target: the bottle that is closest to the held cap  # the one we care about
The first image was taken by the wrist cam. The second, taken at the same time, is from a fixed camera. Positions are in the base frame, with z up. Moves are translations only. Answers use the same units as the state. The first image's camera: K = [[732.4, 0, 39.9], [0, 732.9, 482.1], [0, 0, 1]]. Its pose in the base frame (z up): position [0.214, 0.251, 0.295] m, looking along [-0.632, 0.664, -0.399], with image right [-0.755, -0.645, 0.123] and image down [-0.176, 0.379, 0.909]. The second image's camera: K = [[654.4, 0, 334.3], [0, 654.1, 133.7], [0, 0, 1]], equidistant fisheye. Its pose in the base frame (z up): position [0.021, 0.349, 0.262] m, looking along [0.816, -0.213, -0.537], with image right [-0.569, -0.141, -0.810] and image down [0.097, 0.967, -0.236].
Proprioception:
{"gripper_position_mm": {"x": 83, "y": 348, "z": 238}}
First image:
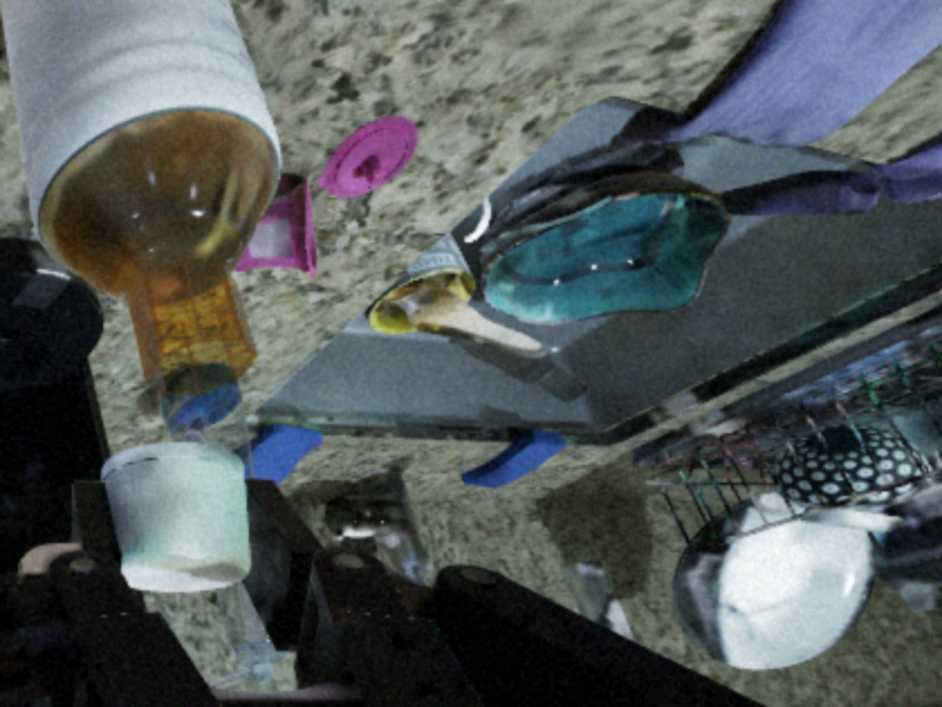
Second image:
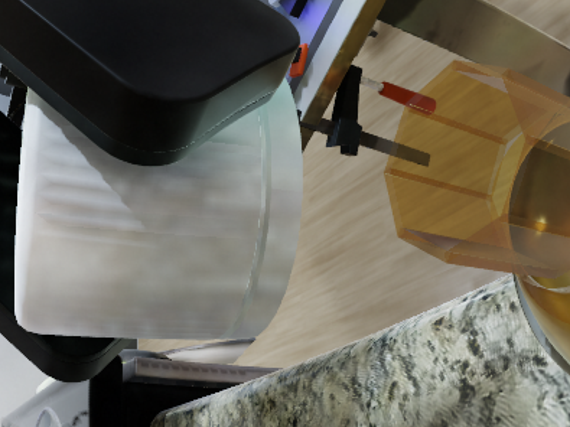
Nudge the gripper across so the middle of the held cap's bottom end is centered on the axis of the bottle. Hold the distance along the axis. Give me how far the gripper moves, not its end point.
{"x": -7, "y": -10, "z": 0}
